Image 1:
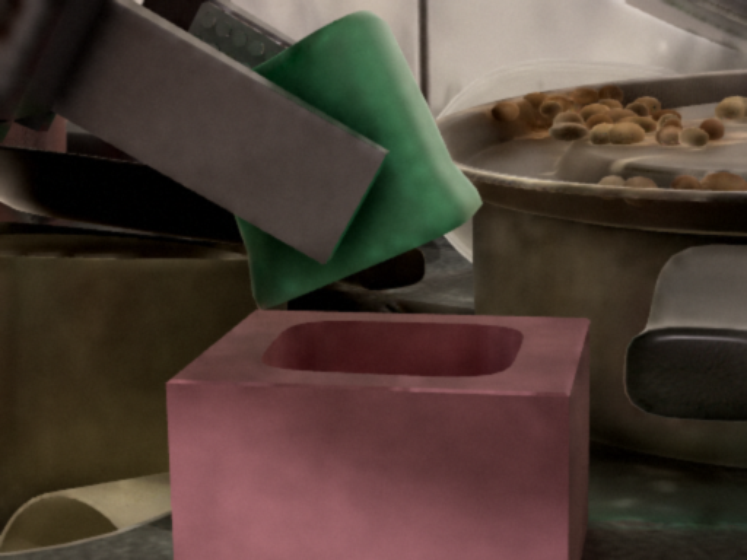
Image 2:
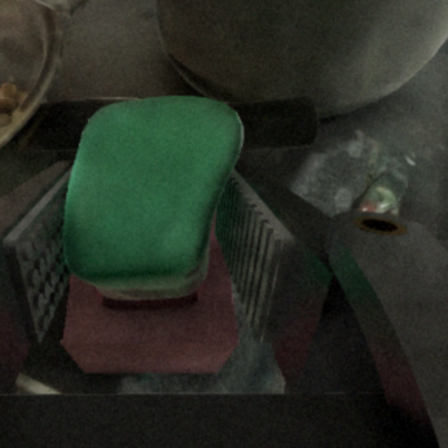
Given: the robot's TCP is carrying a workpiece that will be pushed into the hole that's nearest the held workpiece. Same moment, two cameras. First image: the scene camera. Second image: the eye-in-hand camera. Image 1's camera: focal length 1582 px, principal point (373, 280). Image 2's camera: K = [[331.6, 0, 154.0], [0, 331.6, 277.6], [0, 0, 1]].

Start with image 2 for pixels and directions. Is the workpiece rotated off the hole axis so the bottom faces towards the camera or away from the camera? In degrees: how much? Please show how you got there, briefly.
Bottom at (151, 232)
30 mm back along its center line: (150, 205)
If it were straight, that would be at (150, 164)
The difference has a component of 34.1 px towards the camera
At about 2.84 px/mm, that's 34.1 / 2.84 = 12.0 mm
Its rear end leans asin(12.0 / 30) = 24° that way, so its bottom points away from the camera
Answer: Away, 24°
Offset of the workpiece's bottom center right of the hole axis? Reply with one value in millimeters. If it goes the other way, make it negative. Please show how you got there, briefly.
Bottom at (151, 232), hole at (150, 251)
Gap along the axis ≈ 18.6 mm
Pushed straight in, it lands at (151, 260)
Its miss has a component of 1.1 px right
Scale that way ≈ 2.51 px/mm
Offset = 1.1 / 2.51 = 0.4 mm
Answer: +0.4
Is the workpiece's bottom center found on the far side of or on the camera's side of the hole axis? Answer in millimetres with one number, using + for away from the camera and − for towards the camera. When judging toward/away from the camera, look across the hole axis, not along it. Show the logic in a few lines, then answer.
Image 2: bottom at (151, 232), hole at (150, 251)
Image 1: bottom at (370, 255), hole at (392, 346)
Let g be the gap along the axis, d the offset away from image 2's camera, and s the offset to the right in image 2
s ≈ 0.4 mm
In image 2 it looks 6.7 mm out along the axis: 0.55 g + 0.84 d = 6.7
In image 1 it looks 18.2 mm out along the axis: 0.97 g - 0.04 d - 0.23 s = 18.2
Solving: g = 18.7 mm, d = -4.3 mm
Answer: -4.3
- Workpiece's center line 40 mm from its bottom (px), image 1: (287, 71)
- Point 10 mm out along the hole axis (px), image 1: (392, 298)
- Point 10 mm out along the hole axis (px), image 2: (150, 237)
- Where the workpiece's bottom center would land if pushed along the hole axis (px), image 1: (372, 346)
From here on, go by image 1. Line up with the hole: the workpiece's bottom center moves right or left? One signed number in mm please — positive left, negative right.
-4.2
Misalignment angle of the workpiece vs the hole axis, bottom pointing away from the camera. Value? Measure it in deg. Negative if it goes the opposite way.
-5
